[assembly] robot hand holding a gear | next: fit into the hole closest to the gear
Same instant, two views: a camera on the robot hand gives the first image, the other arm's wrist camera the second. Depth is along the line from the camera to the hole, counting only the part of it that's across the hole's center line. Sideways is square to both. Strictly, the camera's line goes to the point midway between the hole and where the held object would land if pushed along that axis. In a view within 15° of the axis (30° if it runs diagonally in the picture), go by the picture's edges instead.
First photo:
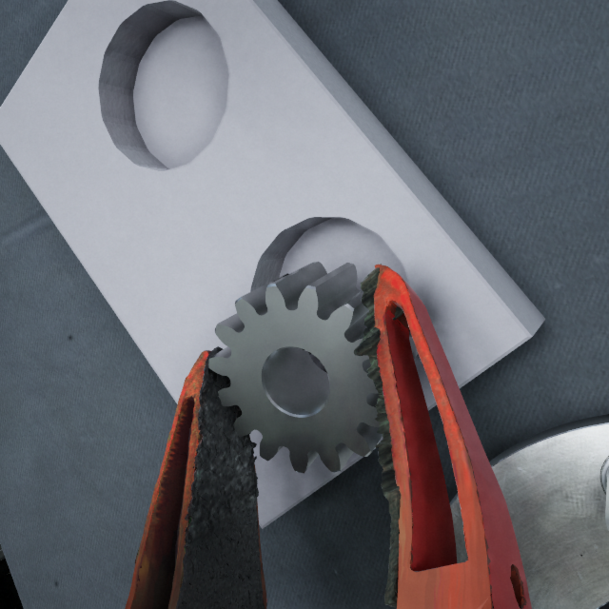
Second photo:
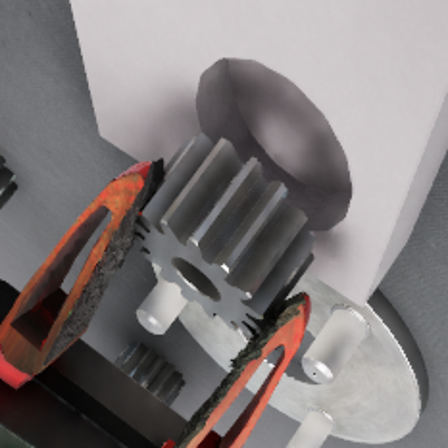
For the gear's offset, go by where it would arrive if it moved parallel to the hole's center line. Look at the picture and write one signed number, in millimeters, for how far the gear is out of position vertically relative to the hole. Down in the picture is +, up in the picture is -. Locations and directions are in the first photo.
+10.2 mm

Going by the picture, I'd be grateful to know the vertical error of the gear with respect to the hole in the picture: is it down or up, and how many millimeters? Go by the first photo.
Down, 10.2 mm

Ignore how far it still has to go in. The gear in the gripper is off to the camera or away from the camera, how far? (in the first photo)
To the camera, 2.5 mm.

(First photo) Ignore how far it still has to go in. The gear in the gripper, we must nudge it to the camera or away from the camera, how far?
Away from the camera, 2.5 mm.

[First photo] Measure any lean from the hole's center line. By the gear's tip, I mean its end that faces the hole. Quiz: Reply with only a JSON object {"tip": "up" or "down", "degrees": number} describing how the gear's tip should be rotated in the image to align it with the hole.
{"tip": "down", "degrees": 8}

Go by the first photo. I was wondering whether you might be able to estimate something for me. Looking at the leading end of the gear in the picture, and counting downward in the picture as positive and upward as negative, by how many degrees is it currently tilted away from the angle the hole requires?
-8°
